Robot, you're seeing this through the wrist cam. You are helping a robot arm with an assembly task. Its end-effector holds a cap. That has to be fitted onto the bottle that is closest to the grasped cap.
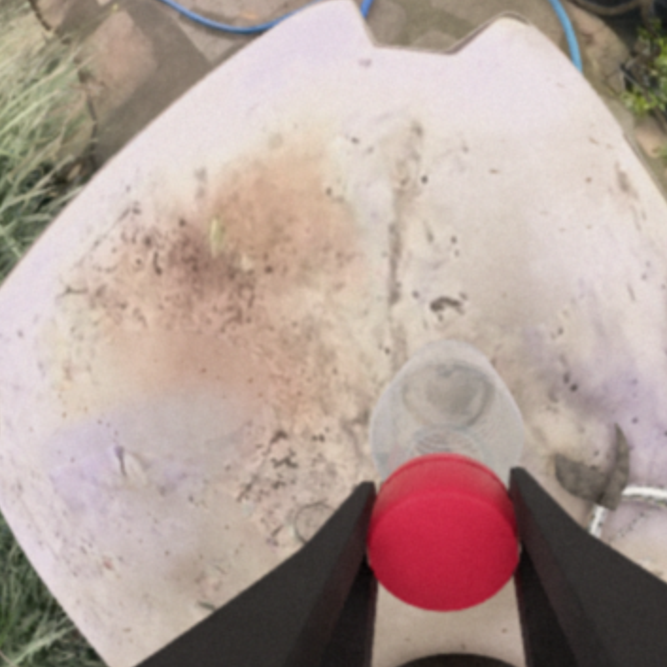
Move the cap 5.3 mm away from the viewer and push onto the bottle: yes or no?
No. Tilt the cap's tail end 5° toward the viewer, pivoting on its leading end. Then make that move, and slide it straight on.
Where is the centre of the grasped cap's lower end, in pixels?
x=443, y=514
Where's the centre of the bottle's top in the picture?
x=444, y=489
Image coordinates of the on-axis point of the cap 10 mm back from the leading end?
x=443, y=537
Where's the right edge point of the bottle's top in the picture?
x=487, y=490
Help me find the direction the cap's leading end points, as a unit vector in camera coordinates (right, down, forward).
[-0.01, -0.13, 0.99]
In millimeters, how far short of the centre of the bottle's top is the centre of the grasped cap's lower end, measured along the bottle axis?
30.2 mm
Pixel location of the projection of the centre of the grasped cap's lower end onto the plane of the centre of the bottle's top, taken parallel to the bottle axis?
x=445, y=472
